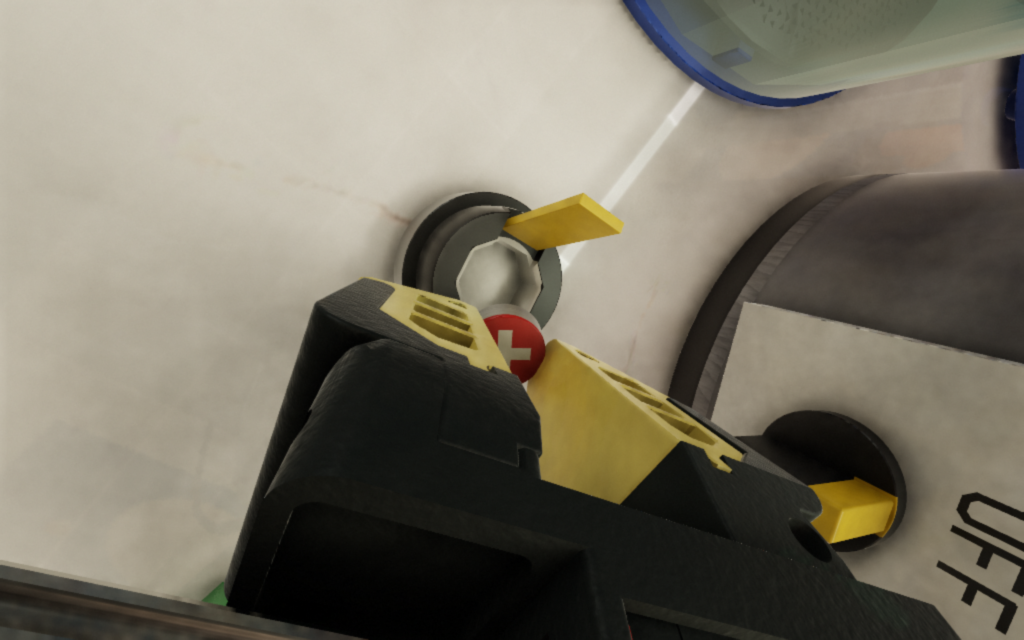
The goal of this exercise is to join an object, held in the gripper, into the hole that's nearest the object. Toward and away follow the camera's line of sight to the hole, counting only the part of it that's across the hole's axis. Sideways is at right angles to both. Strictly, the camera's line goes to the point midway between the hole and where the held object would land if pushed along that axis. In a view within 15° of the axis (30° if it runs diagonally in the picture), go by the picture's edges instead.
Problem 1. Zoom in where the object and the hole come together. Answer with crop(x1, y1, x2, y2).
crop(350, 180, 690, 520)
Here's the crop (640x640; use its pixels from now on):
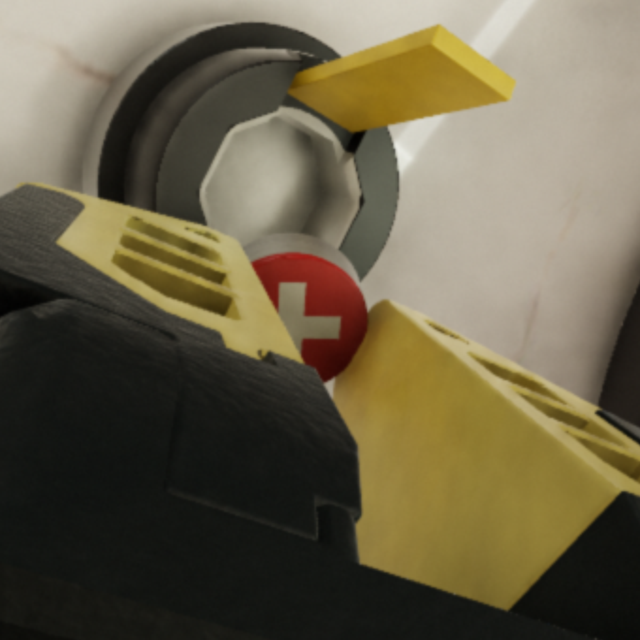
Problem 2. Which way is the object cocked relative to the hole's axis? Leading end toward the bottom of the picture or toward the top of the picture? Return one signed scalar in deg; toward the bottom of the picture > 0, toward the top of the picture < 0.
-20
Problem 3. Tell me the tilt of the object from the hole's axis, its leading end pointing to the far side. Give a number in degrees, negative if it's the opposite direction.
12
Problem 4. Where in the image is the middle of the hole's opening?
[279, 208]
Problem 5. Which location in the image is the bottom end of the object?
[287, 299]
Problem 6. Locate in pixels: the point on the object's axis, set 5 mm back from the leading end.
[289, 316]
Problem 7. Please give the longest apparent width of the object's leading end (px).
149
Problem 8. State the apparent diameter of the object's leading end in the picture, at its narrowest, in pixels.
130
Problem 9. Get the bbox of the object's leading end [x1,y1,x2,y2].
[213, 232, 361, 362]
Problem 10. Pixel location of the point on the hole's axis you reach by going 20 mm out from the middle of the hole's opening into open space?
[338, 235]
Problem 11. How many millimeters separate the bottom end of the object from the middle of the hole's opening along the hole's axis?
8.3 mm
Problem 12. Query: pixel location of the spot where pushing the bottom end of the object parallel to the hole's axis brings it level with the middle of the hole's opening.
[266, 285]
